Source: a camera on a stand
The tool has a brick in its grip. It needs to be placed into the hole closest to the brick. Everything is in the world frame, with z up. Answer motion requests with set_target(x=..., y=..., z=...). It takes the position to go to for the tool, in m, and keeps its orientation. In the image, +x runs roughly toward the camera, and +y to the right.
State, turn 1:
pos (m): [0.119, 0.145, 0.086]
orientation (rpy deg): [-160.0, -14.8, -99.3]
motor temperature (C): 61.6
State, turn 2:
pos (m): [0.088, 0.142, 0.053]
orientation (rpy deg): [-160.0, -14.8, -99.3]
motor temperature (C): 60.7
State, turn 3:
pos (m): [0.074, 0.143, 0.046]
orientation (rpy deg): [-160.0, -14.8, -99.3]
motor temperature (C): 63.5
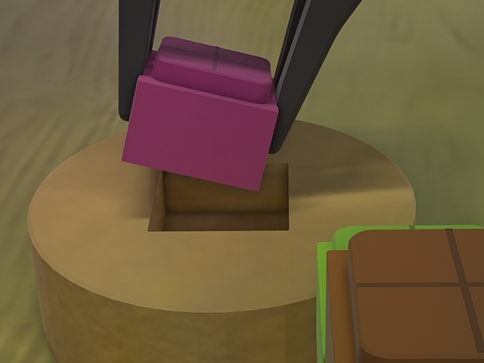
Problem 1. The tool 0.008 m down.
set_target(x=0.074, y=0.143, z=0.038)

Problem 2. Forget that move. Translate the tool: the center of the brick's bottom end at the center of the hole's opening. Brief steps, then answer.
Now at [0.074, 0.143, 0.046]
Move by [0.004, 0.006, -0.010]
x: 0.074 + 0.004 = 0.078
y: 0.143 + 0.006 = 0.149
z: 0.046 - 0.010 = 0.036
Final answer: set_target(x=0.078, y=0.149, z=0.036)

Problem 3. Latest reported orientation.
[-160.0, -14.8, -99.3]

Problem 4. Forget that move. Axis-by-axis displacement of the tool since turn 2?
[-0.014, 0.001, -0.007]
